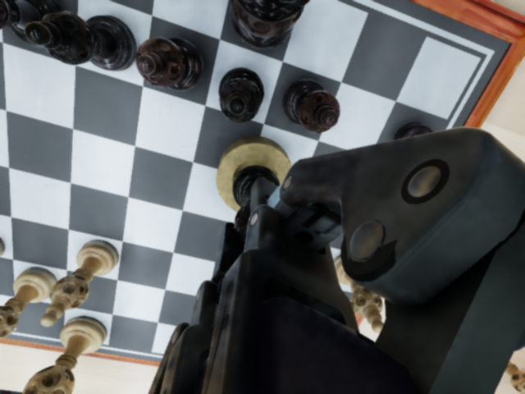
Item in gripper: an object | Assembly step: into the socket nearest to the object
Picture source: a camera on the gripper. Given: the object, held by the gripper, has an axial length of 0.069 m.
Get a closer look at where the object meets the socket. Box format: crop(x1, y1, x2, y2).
crop(200, 120, 310, 230)
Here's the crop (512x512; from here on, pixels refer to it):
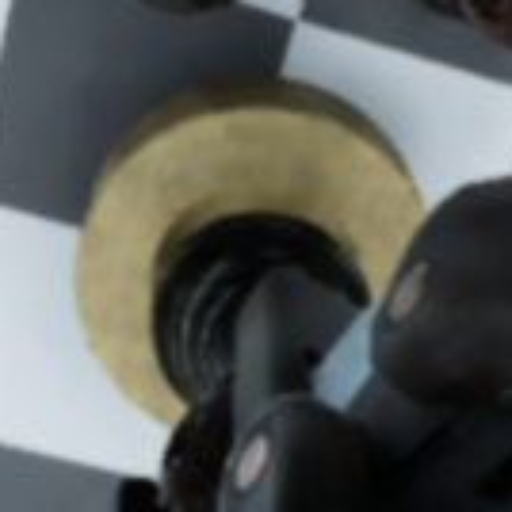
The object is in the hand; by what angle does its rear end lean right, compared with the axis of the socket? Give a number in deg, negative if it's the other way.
-1.1
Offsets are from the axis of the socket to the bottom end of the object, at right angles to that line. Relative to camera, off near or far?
Near
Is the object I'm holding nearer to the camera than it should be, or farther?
It's nearer than it should be.
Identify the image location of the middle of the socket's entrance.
[259, 288]
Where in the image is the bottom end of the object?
[263, 312]
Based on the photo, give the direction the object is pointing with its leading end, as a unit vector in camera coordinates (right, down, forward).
[-0.03, -0.42, 0.91]
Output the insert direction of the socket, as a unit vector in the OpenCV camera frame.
[-0.05, -0.41, 0.91]
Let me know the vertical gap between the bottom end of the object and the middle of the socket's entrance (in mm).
15
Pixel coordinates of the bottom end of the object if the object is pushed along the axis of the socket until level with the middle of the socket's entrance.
[260, 271]
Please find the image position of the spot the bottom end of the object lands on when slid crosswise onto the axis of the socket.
[261, 331]
